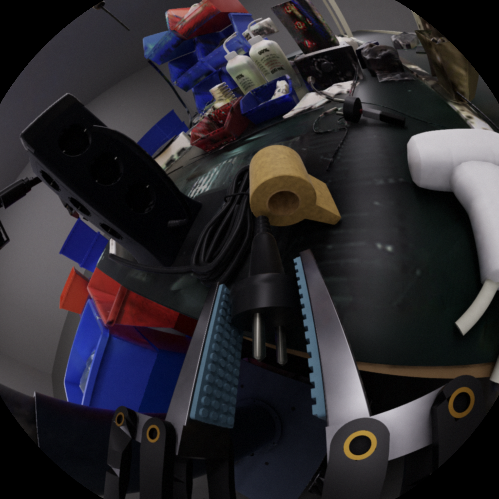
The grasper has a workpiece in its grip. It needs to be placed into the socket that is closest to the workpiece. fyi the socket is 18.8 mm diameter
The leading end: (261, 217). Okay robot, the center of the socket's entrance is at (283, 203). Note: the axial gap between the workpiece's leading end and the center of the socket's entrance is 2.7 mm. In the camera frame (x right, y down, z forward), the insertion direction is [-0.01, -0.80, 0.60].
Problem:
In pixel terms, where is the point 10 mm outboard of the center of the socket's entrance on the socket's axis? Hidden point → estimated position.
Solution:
(286, 215)
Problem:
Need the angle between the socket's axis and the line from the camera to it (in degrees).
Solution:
41.1
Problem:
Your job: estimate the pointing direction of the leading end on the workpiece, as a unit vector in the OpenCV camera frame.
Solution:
[-0.01, -0.76, 0.65]
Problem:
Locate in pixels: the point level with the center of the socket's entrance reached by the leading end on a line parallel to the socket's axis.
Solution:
(261, 214)
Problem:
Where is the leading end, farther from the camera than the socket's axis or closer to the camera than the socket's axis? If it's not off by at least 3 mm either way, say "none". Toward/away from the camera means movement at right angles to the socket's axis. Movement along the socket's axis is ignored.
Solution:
farther
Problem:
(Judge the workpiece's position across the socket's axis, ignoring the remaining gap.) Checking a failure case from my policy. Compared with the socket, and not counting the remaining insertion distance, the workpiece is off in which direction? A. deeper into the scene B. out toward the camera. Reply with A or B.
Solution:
A
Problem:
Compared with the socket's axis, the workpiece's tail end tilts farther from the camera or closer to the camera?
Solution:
closer
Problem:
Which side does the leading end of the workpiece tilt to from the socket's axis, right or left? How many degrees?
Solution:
1.0° left
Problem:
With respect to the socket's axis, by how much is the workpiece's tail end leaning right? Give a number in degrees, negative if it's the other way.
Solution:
+1.0
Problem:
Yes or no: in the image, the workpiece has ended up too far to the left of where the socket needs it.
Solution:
Yes
